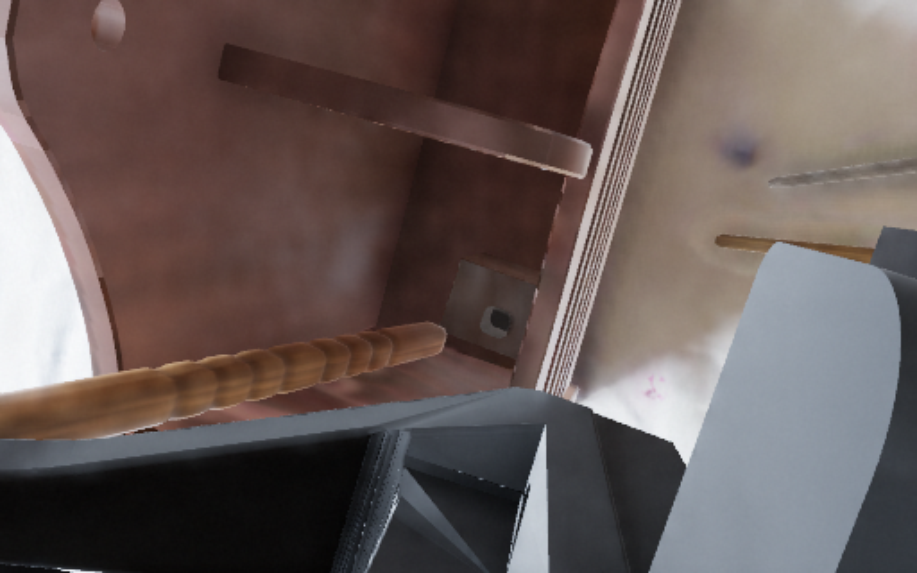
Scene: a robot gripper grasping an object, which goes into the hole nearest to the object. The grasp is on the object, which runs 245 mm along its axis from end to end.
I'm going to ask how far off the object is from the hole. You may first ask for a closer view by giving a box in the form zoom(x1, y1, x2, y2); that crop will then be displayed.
zoom(370, 230, 570, 430)
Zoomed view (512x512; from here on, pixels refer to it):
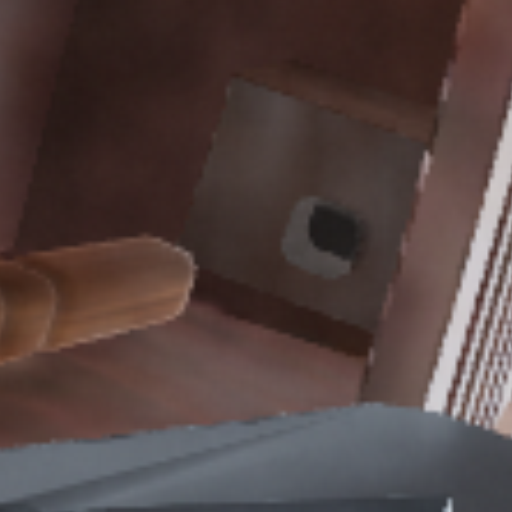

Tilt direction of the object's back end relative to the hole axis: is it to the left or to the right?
Left

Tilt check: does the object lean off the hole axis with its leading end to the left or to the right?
Right

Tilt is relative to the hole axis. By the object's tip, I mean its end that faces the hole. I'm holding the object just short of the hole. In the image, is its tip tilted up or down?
Down

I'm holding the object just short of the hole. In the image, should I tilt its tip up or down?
Up

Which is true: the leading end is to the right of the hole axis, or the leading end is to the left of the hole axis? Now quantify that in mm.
Left, 9 mm

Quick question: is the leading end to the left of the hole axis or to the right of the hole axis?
Left

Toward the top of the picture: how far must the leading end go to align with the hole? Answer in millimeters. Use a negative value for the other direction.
0

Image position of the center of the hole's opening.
[322, 237]

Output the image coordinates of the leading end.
[159, 277]

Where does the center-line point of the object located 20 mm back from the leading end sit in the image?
[64, 297]

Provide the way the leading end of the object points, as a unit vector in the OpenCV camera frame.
[0.38, -0.03, 0.93]

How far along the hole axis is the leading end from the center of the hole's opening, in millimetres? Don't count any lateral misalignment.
Can't tell exactly from nearly end-on: roughly 13 to 38 mm. A side view would help.

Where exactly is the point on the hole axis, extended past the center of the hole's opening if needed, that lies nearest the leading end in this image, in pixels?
[251, 282]

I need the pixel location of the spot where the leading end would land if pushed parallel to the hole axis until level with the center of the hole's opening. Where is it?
[241, 233]

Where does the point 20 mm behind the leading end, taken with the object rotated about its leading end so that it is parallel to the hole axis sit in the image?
[96, 311]
